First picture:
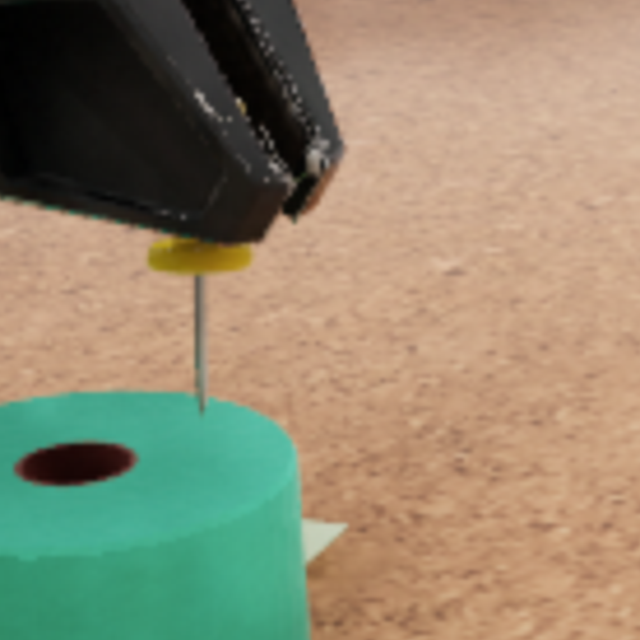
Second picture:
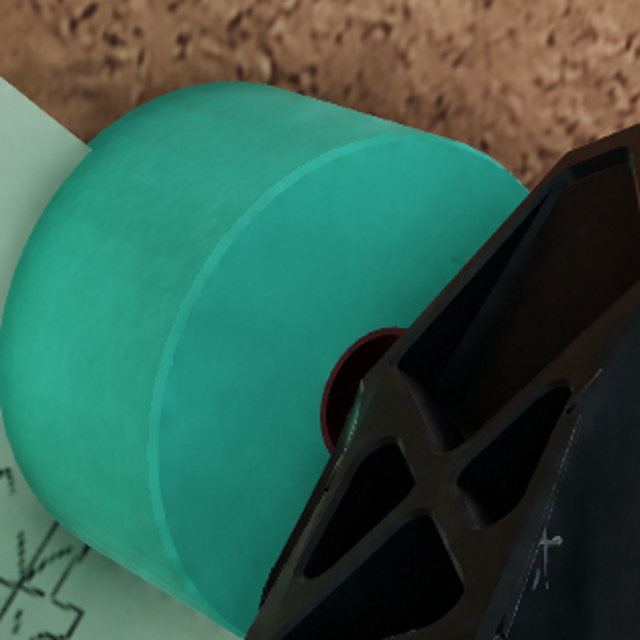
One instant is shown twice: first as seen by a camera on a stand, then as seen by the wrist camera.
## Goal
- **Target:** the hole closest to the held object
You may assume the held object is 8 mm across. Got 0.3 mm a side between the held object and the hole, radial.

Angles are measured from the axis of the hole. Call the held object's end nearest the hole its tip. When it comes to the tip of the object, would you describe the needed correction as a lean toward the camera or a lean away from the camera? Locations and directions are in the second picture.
Toward
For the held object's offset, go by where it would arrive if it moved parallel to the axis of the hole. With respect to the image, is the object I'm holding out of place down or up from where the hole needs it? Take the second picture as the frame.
up
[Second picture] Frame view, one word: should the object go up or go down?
down
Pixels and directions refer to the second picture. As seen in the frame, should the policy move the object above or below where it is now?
Below
